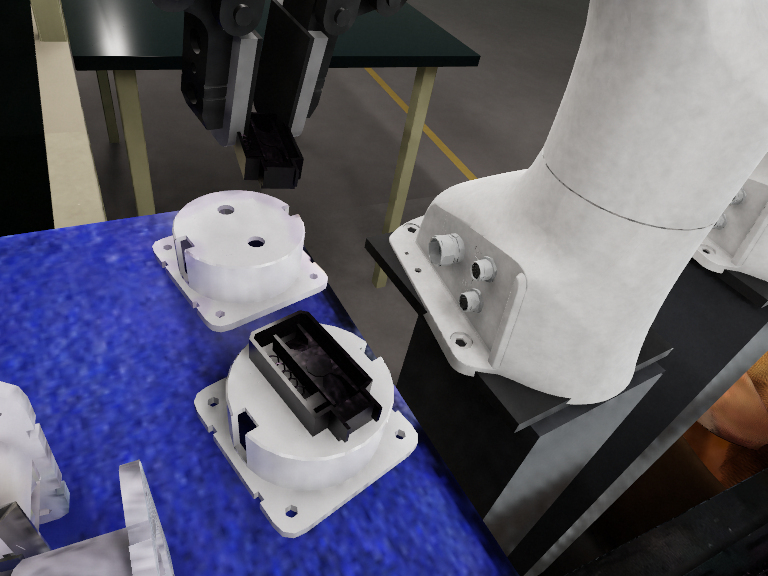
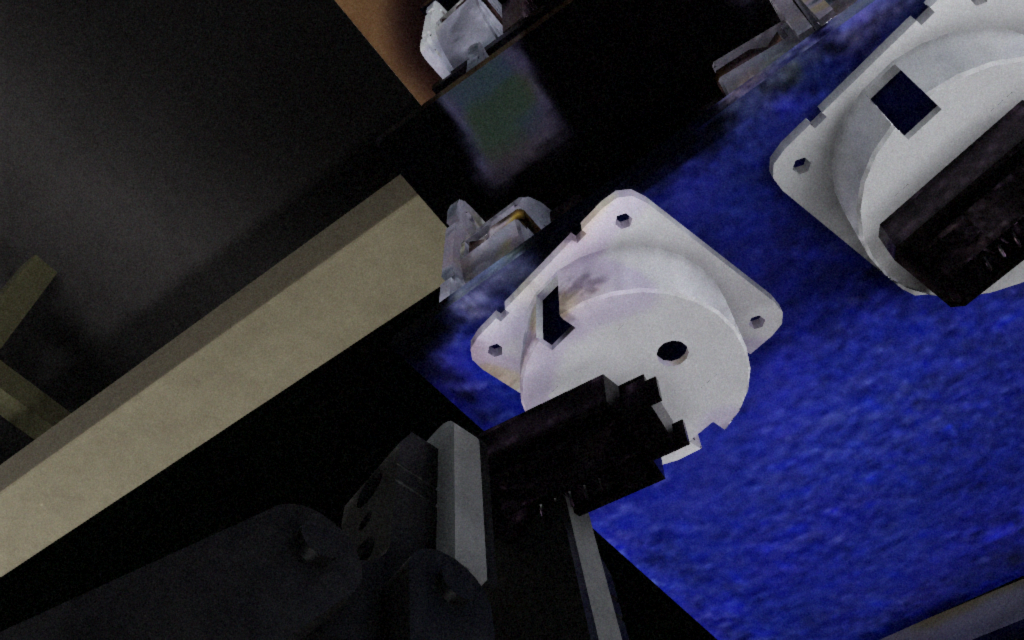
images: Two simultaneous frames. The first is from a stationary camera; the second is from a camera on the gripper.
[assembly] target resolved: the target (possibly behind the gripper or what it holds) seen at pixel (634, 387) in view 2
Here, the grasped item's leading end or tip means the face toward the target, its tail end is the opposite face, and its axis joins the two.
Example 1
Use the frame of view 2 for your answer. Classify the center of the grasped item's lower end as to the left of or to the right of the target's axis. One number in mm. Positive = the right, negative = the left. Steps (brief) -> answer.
Leading end at (566, 442), target at (634, 387)
Gap along the axis ≈ 18.0 mm
Pushed straight on, it lands at (560, 374)
Its miss has a component of 71.8 px to the left
Scale that way ≈ 5.6 px/mm
Offset = 71.8 / 5.6 = 12.8 mm
Answer: -12.8
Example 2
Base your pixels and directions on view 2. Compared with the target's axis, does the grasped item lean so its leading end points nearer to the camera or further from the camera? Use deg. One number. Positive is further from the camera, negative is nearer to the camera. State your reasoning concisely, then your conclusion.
If it were straight, the grasped item would be seen about 42° from end-on
It's seen about 38° from end-on
Its tail end leans 42 - 38 = 4° nearer to the camera, so its leading end points further from the camera
Answer: 4
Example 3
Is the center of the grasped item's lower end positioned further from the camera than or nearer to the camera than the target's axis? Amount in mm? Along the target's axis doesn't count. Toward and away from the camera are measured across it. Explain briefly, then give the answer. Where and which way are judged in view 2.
View 2: leading end at (566, 442), target at (634, 387)
View 1: leading end at (264, 158), target at (240, 225)
Let g be the gap along the axis, d the offset away from view 2's camera, and s the offset to the right in view 2
s ≈ -12.8 mm
In view 2 it looks 6.9 mm out along the axis: 0.63 g + 0.77 d + 0.05 s = 6.9
In view 1 it looks 7.7 mm across the axis (right is positive): -0.98 d - 0.21 s = 7.7
Solving: g = 18.2 mm, d = -5.1 mm
Answer: Nearer, 5.1 mm
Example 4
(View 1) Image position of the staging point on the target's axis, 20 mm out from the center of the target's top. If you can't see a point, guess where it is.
(240, 171)
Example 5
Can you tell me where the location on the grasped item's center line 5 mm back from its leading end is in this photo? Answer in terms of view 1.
(266, 144)
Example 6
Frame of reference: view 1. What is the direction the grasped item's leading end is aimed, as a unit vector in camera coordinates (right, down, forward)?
[-0.25, 0.72, 0.65]
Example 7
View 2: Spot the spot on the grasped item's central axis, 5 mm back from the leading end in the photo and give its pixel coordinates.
(567, 462)
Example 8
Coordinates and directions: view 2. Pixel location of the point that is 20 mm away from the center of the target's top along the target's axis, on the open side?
(649, 464)
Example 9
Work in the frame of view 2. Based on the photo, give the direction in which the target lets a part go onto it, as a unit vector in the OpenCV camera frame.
[-0.01, -0.56, 0.83]
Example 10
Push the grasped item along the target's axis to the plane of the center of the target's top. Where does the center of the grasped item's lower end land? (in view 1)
(263, 205)
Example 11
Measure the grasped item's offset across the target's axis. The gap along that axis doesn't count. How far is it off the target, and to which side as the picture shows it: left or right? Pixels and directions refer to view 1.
7.4 mm to the right
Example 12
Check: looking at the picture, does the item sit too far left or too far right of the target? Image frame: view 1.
Too far right
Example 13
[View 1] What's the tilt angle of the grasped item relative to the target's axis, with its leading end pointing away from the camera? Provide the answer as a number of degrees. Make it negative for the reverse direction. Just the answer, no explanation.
0
